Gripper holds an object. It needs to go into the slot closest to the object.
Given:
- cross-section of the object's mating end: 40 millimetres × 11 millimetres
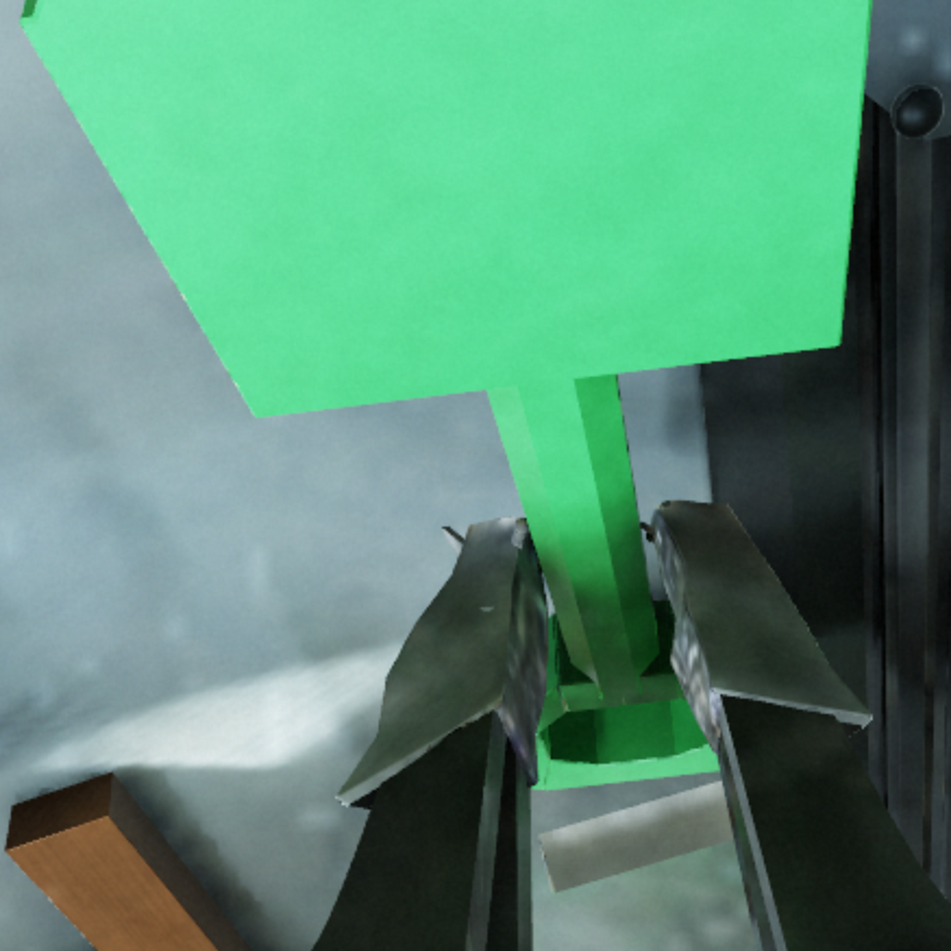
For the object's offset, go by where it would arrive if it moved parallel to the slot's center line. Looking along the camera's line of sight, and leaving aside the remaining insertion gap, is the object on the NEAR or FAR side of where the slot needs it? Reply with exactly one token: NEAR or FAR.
NEAR

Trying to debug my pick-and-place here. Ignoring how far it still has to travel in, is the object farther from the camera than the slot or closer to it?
Closer

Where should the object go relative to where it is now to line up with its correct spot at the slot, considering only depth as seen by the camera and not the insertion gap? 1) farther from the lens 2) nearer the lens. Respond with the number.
1

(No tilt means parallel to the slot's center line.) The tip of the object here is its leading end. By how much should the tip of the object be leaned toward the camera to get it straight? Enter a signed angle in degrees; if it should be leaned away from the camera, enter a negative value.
19°

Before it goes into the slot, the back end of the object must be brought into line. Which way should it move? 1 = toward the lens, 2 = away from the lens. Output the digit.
2

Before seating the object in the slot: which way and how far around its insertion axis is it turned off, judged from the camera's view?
clockwise 11°

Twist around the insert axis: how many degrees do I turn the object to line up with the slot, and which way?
11°, counterclockwise
